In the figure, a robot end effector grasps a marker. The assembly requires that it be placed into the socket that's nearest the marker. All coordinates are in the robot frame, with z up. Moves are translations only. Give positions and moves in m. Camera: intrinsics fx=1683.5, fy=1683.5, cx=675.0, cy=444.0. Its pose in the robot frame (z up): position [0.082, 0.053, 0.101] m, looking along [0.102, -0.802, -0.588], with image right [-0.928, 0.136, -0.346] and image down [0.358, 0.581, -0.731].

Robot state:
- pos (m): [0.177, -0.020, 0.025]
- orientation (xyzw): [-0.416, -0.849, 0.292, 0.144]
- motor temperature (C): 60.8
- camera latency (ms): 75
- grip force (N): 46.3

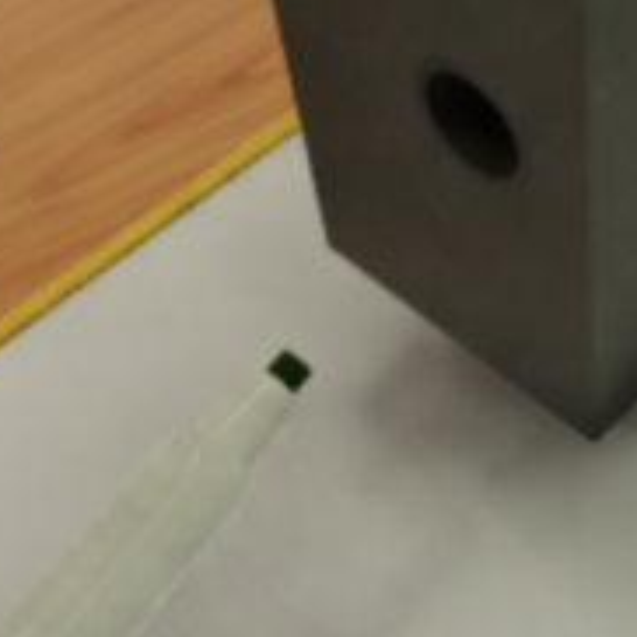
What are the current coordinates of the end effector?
[0.177, -0.020, 0.025]
